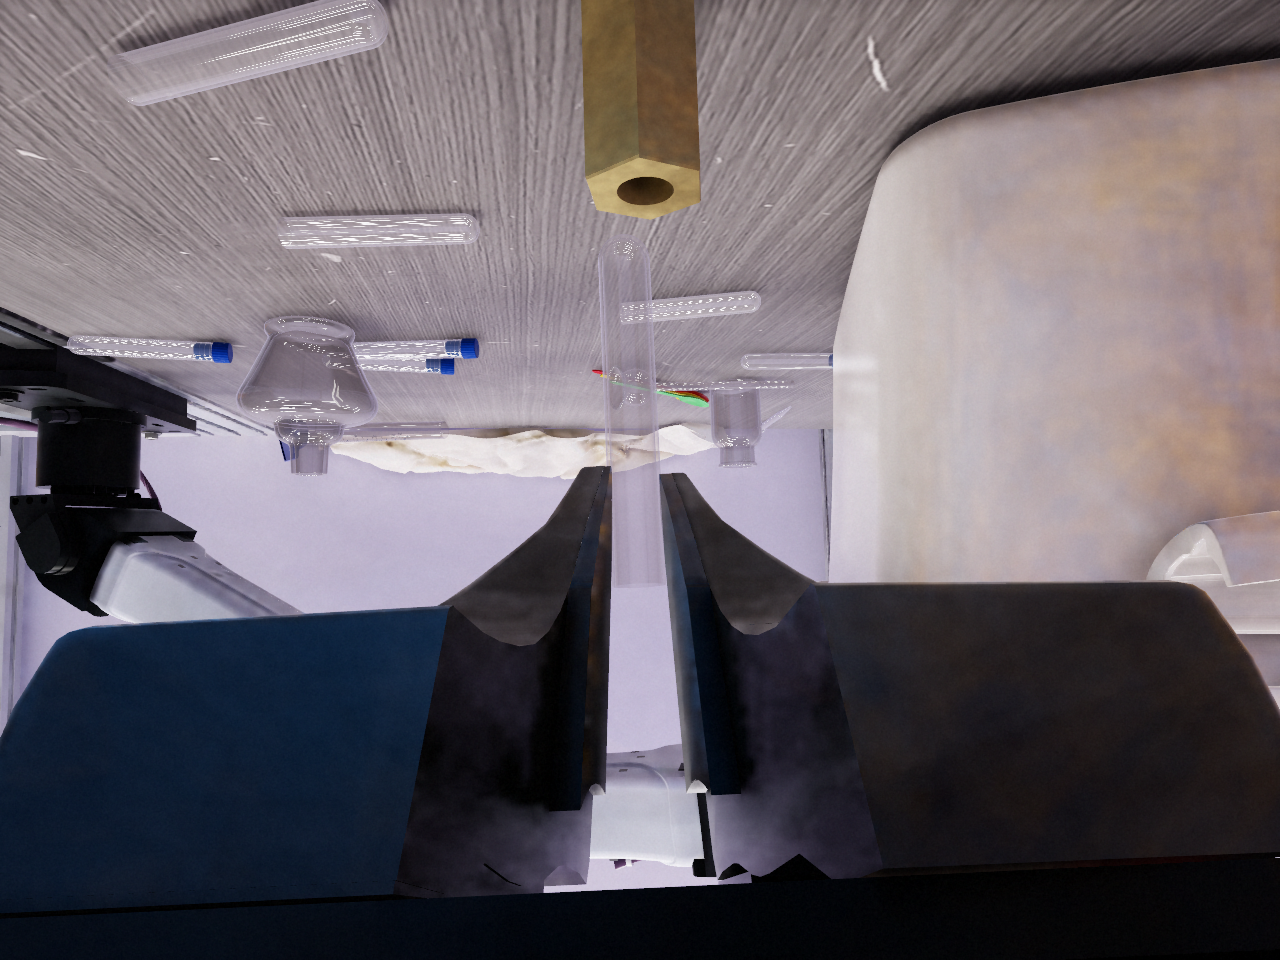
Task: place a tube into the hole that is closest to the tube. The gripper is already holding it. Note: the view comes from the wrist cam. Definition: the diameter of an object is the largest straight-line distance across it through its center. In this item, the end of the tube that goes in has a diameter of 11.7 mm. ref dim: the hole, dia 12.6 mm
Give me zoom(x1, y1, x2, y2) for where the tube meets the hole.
zoom(470, 110, 750, 390)
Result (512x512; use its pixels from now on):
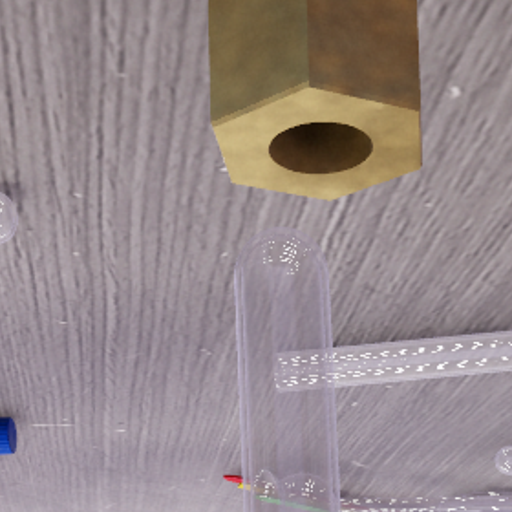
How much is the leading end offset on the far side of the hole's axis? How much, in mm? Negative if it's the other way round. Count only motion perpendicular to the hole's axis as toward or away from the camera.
+4
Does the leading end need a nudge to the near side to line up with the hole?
yes
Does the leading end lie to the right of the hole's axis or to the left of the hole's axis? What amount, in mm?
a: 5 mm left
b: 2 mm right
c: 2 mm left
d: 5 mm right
a
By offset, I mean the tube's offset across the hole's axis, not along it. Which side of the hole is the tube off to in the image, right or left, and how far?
Left, 5 mm
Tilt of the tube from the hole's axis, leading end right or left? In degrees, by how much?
left, 1°
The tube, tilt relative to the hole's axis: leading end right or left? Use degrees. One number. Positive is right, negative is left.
-1
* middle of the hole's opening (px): x=320, y=149
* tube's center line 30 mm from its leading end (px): x=290, y=470
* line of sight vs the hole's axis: 63°
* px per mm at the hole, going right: 8.3
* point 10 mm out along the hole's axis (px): x=323, y=229
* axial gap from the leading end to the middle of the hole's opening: 8 mm
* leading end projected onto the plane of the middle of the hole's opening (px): x=277, y=165
